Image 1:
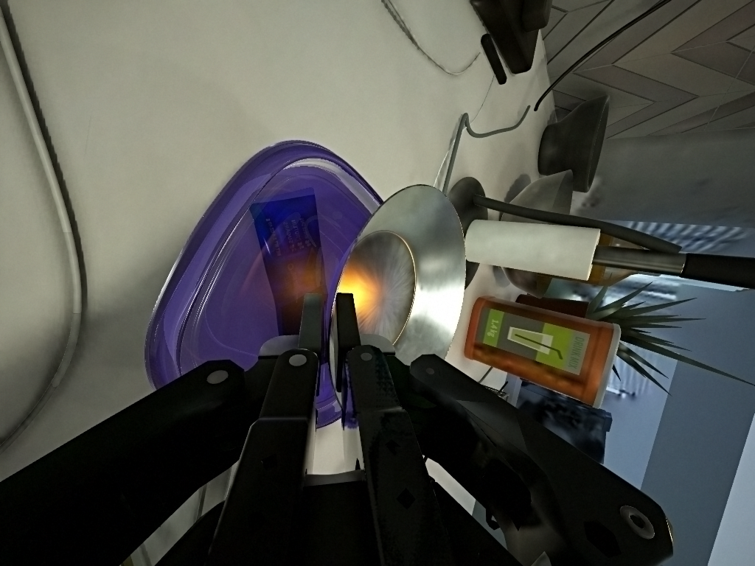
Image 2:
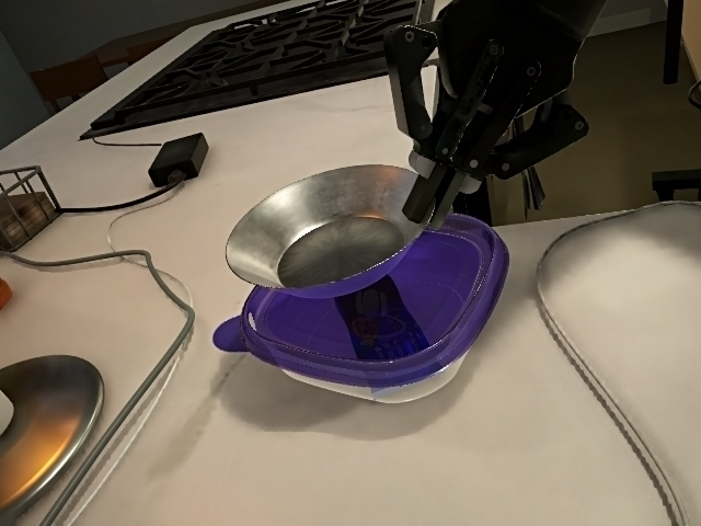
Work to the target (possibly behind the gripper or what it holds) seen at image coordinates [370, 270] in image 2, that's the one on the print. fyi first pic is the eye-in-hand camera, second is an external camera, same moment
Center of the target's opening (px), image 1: (334, 307)
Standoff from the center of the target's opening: 23.9 mm
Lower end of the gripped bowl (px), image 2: (340, 254)

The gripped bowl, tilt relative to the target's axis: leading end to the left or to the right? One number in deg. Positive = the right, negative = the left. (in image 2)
1
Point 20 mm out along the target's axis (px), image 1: (356, 315)
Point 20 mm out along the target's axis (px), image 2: (363, 246)
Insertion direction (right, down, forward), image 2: [0.25, 0.80, 0.55]
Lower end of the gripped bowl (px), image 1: (378, 298)
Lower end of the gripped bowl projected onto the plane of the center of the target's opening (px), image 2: (349, 283)

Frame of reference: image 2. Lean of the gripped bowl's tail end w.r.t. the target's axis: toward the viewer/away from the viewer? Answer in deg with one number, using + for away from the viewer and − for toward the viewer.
-1

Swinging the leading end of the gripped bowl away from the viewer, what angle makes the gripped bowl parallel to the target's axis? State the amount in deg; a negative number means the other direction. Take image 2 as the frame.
-1
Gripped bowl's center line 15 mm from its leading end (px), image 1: (398, 303)

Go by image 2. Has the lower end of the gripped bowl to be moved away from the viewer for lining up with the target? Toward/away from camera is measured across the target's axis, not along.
Yes

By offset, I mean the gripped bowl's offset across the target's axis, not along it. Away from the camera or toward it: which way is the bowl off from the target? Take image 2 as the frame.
toward
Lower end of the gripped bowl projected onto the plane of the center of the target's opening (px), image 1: (351, 290)
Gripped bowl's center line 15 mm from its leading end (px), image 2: (333, 235)
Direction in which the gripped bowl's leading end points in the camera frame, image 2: [0.26, 0.78, 0.56]
